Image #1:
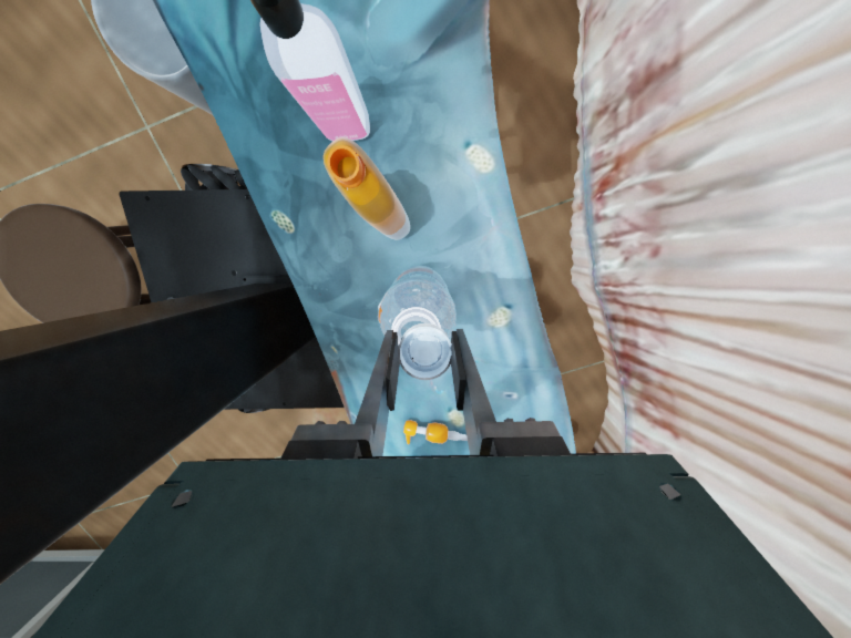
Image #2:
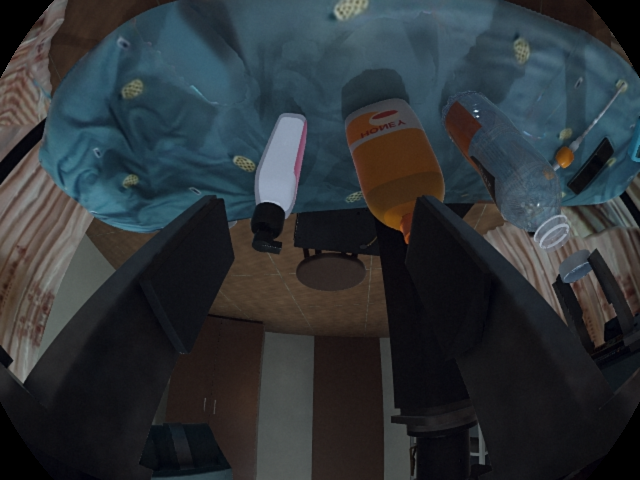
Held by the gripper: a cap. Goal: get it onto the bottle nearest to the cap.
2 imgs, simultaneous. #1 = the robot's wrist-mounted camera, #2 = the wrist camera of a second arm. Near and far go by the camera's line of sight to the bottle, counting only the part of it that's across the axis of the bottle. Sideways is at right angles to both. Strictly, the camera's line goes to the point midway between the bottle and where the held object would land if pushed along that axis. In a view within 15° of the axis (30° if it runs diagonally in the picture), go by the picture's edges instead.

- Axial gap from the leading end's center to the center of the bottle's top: 23.4 mm
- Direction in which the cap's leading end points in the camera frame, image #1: [0.00, -0.17, 0.99]
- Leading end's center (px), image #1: (425, 348)
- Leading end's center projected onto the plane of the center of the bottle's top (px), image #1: (425, 336)
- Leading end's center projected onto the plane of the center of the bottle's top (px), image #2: (562, 238)

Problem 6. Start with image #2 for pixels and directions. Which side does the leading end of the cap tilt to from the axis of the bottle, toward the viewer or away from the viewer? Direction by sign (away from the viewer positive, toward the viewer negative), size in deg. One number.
5

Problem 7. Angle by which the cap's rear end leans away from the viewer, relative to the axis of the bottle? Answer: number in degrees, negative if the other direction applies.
-5
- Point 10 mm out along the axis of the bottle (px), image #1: (415, 341)
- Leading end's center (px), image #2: (574, 260)
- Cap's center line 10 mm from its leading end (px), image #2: (578, 271)

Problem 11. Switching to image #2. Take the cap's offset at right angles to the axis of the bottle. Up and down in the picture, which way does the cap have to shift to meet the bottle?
Down

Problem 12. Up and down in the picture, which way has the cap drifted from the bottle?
Up
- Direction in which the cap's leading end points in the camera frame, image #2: [0.10, -0.79, 0.60]
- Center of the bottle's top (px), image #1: (415, 337)
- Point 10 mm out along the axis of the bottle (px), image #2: (562, 252)
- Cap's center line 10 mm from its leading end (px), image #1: (425, 352)
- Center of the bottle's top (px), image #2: (557, 242)
